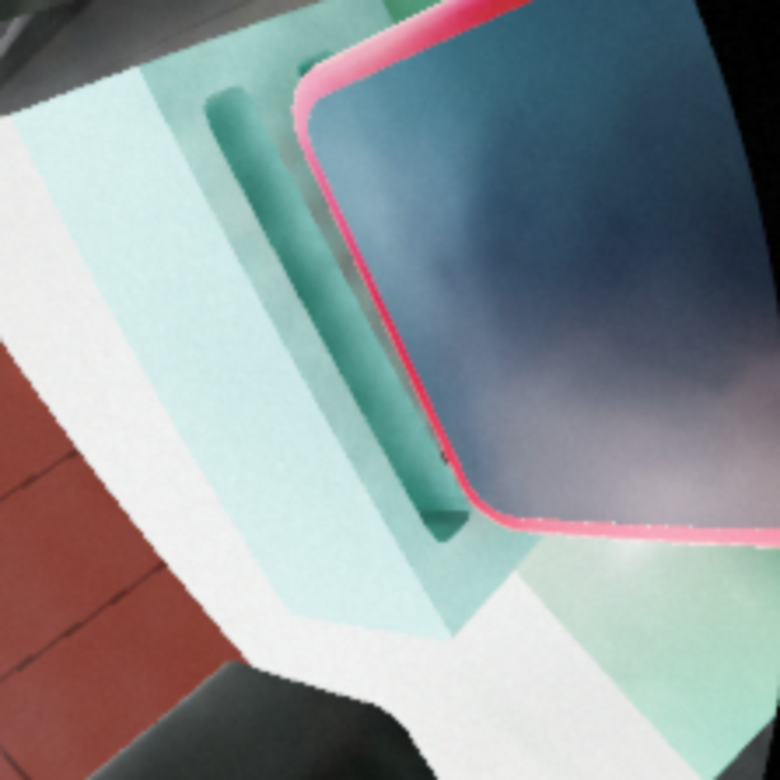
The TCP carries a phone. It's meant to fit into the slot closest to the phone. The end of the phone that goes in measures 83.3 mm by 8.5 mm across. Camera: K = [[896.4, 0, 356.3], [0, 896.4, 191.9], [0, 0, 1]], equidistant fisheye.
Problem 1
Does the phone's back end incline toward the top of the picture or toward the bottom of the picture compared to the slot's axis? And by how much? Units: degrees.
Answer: 5° down
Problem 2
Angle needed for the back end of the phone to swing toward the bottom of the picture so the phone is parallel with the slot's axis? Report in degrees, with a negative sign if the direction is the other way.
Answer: -5
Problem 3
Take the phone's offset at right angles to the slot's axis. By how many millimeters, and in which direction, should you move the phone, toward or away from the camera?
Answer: 7.2 mm toward the camera
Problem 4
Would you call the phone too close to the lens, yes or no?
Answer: No
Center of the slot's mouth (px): (341, 323)
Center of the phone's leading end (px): (394, 315)
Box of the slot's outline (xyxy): [210, 91, 465, 540]
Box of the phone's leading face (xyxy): [281, 103, 493, 510]
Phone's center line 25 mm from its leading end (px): (508, 299)
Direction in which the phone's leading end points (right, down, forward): [-0.62, 0.19, 0.76]
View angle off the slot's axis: 38°
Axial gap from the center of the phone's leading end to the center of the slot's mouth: 5.0 mm
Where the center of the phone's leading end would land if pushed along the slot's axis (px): (376, 320)
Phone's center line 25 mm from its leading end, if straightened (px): (505, 284)
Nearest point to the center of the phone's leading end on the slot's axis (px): (360, 318)
